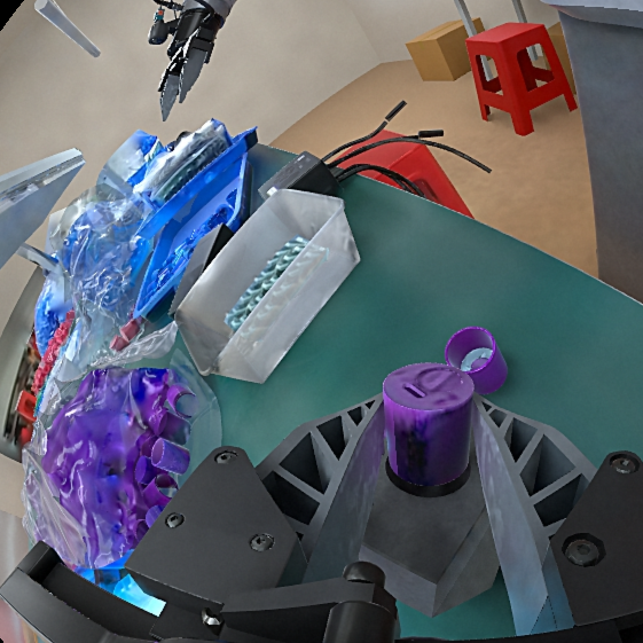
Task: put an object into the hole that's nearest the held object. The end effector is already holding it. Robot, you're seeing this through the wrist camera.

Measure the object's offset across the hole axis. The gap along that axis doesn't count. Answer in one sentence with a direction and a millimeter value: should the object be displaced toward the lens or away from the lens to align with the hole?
It should be displaced 2.4 mm toward the lens.
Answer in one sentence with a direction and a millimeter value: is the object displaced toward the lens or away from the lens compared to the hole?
It is displaced 2.4 mm away from the lens.
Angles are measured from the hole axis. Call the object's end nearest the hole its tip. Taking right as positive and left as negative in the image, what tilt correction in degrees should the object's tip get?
-3°
